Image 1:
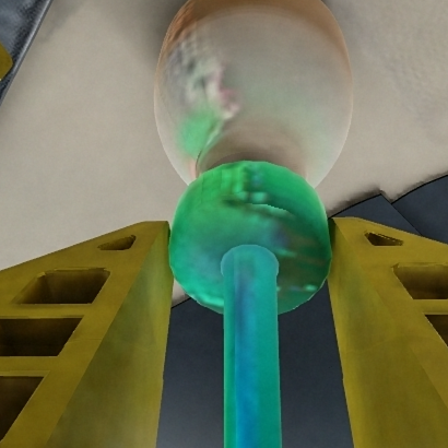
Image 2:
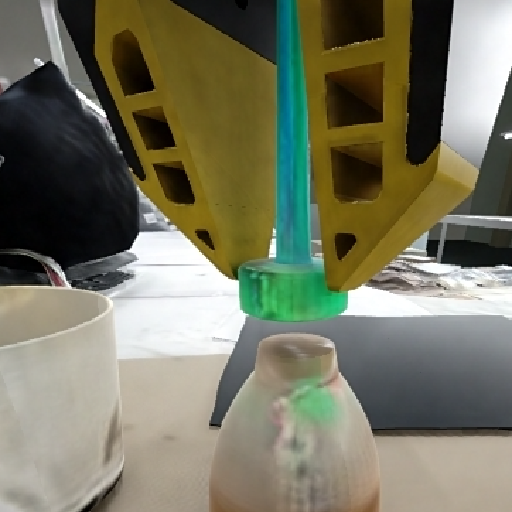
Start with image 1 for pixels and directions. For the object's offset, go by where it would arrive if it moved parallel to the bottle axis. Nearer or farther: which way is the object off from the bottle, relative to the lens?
Nearer
